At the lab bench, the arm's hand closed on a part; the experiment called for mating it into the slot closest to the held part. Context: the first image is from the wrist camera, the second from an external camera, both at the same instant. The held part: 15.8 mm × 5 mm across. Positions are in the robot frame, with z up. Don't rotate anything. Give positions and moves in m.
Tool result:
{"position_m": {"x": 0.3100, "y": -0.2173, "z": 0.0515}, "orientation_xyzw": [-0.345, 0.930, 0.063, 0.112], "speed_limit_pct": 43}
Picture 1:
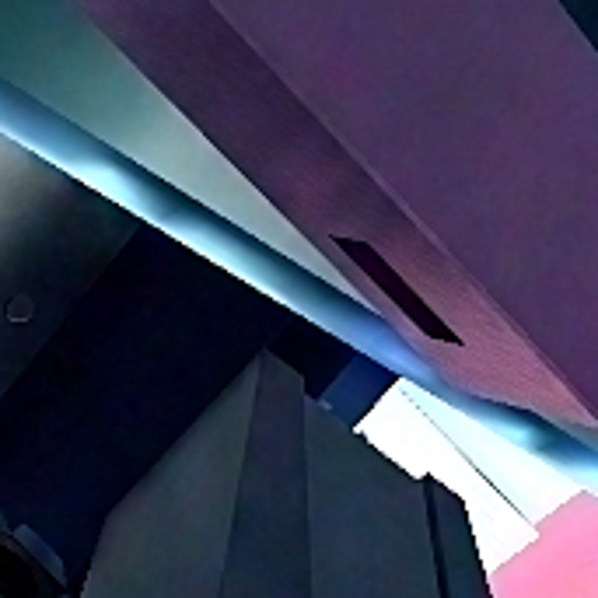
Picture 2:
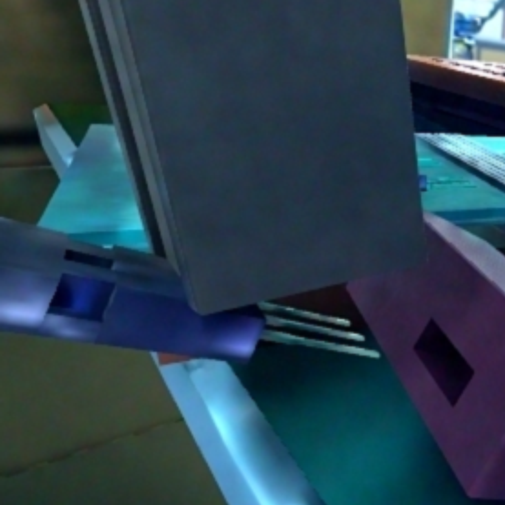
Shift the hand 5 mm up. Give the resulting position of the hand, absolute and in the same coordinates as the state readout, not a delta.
{"x": 0.3100, "y": -0.2173, "z": 0.0565}
